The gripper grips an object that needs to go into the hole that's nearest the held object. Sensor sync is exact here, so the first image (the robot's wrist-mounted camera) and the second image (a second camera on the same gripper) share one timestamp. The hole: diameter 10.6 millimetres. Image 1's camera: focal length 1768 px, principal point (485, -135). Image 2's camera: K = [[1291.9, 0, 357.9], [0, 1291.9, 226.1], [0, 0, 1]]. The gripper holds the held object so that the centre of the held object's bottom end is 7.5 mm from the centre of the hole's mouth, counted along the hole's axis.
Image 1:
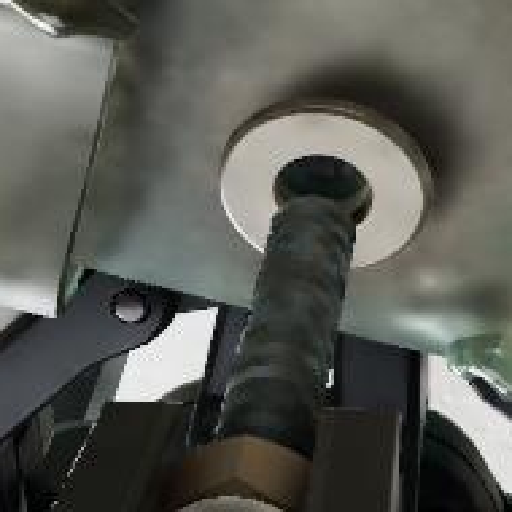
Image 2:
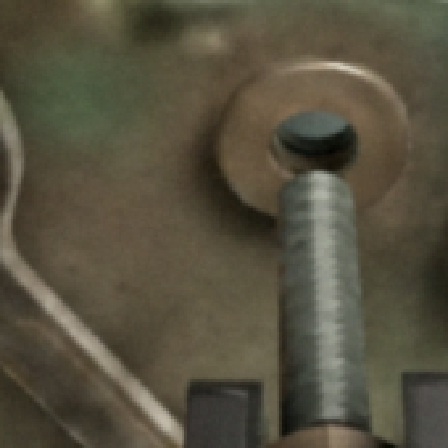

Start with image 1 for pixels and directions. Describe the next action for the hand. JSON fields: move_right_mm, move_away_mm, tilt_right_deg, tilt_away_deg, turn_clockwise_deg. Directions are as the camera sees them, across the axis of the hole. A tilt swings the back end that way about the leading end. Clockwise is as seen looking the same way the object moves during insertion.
{"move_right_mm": 0.1, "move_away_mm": 1.8, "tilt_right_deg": 0, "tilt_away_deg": 5, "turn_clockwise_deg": 0}
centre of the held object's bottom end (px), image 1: (314, 226)
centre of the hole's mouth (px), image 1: (323, 194)
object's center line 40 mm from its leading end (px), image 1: (250, 504)
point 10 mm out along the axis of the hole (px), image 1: (308, 255)
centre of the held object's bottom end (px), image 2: (315, 196)
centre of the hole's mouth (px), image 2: (313, 148)
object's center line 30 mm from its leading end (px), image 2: (323, 392)
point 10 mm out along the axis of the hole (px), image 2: (318, 196)
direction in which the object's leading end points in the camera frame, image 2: [-0.05, -0.68, 0.73]
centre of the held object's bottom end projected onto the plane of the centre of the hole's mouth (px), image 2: (312, 160)
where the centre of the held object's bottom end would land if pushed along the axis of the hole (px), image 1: (324, 181)

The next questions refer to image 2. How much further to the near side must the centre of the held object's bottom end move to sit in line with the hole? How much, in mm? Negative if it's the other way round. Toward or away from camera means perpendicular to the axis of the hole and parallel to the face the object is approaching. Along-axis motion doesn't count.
2

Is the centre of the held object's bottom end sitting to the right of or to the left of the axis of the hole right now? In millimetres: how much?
0 mm
